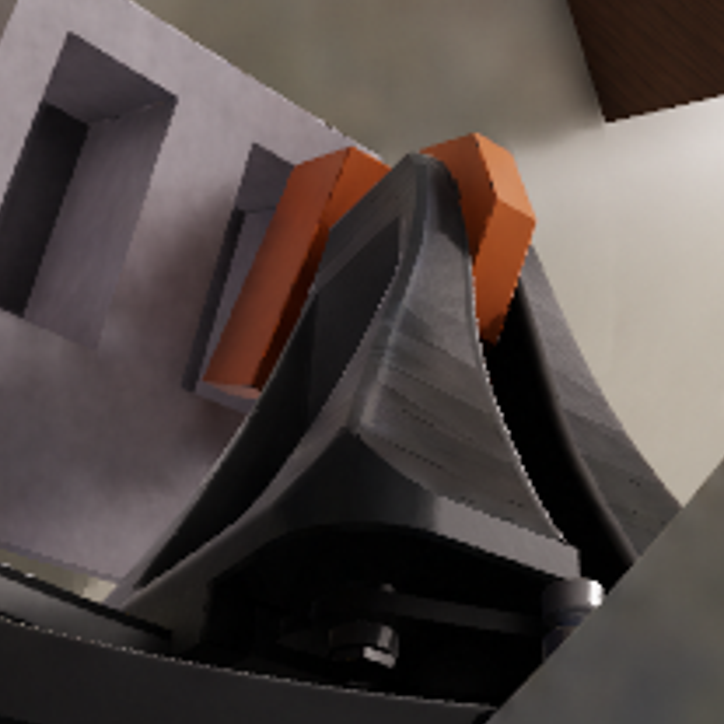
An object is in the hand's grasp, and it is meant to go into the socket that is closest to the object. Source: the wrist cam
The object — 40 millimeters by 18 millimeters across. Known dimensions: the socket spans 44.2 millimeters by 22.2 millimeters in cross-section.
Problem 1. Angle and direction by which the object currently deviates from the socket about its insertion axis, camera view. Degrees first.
5° clockwise
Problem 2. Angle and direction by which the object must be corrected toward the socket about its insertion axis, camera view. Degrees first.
5° counterclockwise
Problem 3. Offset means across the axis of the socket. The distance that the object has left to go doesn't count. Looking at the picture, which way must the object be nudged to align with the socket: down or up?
Up
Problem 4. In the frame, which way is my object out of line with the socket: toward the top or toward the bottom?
bottom
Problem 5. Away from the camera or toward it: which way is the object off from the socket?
away
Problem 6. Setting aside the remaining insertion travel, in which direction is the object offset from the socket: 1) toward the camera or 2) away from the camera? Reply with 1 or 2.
2
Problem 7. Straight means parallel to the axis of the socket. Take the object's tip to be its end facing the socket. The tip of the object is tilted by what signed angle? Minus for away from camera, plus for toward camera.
-15°
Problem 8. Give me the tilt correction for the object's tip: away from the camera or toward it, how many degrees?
Toward the camera, 15°
